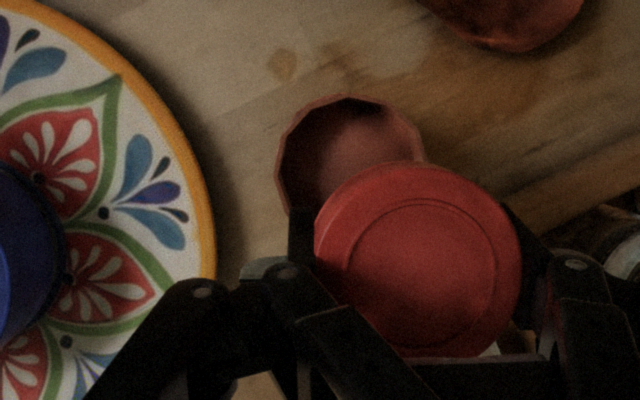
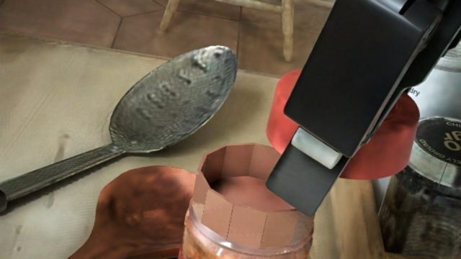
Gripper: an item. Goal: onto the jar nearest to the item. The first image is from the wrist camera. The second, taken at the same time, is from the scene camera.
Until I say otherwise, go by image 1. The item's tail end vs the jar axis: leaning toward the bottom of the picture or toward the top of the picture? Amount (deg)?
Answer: 1° up
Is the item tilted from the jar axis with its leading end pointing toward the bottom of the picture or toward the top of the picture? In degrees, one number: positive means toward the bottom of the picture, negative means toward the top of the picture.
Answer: 1
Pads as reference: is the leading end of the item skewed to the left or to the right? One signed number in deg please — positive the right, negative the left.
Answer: 1
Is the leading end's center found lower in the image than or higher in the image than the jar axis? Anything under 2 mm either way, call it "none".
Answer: Lower
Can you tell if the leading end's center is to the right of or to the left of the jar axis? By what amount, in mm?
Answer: 14 mm right
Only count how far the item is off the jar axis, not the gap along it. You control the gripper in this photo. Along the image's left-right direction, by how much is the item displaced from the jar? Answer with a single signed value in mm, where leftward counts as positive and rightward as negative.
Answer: -14 mm
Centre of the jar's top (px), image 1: x=351, y=172
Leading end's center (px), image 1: x=404, y=257
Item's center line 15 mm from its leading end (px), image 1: x=415, y=270
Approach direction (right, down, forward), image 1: [-0.02, -0.14, 0.99]
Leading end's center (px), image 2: x=337, y=141
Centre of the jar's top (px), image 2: x=260, y=175
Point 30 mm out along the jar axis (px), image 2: x=274, y=109
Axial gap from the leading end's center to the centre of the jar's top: 19 mm
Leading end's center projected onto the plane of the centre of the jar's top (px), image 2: x=327, y=183
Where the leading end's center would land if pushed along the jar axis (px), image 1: x=393, y=242
